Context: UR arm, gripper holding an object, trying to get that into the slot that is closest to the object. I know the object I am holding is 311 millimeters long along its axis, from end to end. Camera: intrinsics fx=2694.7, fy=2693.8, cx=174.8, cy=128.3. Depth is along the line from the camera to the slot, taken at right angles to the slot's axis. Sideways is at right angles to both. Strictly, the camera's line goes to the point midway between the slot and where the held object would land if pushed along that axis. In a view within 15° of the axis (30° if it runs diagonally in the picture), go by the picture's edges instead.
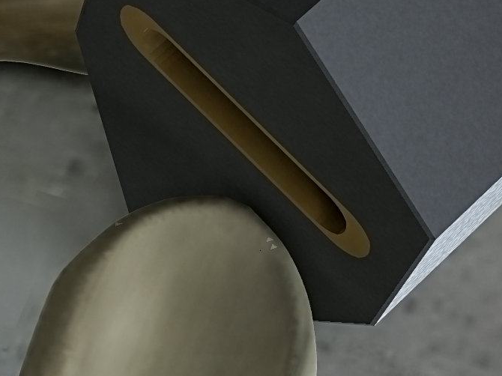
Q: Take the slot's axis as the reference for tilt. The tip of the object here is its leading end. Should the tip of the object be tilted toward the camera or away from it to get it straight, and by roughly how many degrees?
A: Toward the camera, 12.5°
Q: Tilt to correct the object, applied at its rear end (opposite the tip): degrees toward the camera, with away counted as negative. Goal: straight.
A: -12.5°
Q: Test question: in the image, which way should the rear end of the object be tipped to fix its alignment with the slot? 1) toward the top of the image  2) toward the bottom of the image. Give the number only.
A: 1
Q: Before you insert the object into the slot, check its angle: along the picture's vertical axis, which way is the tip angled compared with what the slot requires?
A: Up
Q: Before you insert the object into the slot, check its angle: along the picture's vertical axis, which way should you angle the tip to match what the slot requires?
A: Down
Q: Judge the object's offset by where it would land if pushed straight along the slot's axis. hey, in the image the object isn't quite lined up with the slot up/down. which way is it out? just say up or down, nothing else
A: down
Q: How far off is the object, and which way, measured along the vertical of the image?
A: 9.4 mm toward the bottom
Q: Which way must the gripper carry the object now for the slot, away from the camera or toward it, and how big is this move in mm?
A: Toward the camera, 21.0 mm.
